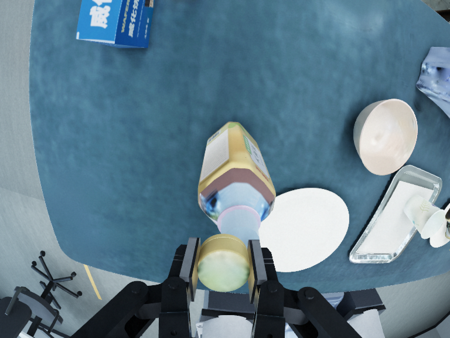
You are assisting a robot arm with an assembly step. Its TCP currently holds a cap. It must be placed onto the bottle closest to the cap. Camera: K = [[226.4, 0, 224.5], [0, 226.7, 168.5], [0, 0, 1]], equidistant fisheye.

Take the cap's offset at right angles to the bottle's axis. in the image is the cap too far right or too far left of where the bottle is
too far left

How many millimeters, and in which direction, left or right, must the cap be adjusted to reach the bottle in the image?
11.9 mm, right

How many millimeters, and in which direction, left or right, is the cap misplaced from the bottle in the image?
11.9 mm, left

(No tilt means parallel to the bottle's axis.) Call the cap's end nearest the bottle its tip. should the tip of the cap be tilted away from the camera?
no

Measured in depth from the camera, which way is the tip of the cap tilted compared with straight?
Away from the camera
